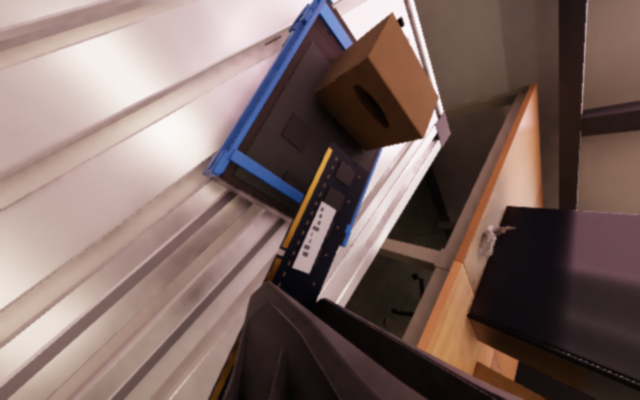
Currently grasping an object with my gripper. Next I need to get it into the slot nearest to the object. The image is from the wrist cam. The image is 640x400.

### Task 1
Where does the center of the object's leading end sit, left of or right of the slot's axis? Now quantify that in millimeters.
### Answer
right, 0.9 mm

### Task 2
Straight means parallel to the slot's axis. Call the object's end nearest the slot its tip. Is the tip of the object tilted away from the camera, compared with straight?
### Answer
No

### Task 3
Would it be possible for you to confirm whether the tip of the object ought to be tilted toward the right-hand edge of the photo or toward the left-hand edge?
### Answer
It ought to be tilted toward the right-hand edge.

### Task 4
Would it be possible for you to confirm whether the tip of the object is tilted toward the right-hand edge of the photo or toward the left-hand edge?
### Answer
It is tilted toward the left-hand edge.

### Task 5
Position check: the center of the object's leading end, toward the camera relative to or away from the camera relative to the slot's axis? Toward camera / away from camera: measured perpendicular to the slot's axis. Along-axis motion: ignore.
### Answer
toward

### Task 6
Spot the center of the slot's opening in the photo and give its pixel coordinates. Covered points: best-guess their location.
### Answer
[372, 107]

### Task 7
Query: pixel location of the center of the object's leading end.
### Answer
[350, 158]

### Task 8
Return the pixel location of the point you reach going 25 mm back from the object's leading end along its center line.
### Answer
[331, 201]

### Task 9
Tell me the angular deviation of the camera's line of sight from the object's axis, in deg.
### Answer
65 degrees

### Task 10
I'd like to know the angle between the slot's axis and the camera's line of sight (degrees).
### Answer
47 degrees

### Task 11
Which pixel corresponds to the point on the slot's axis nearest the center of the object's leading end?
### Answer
[345, 164]

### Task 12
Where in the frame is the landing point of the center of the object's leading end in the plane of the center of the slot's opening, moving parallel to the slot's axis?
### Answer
[378, 99]
